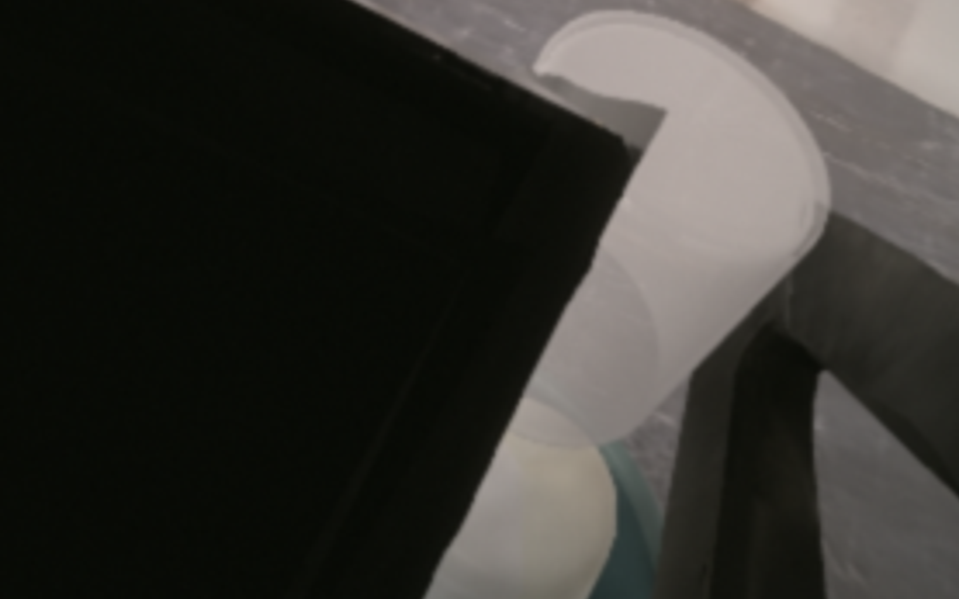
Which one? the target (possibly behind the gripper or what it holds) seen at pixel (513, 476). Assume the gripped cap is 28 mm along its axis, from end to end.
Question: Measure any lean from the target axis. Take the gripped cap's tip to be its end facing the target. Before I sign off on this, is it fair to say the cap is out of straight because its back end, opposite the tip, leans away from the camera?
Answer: No
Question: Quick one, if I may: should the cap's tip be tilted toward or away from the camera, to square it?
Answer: Toward
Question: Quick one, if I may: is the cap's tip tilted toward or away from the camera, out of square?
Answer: Away
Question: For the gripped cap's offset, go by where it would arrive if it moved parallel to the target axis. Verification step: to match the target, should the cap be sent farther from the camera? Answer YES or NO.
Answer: NO
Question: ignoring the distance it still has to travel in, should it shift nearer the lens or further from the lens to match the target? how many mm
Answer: nearer the lens, 4 mm
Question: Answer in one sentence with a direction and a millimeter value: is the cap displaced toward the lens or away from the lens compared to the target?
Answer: It is displaced 4 mm away from the lens.
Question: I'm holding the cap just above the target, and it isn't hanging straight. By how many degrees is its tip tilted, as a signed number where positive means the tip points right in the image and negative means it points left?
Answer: -11.6°
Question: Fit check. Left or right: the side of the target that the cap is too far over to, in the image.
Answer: Left
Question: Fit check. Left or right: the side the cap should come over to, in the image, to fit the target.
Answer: Right
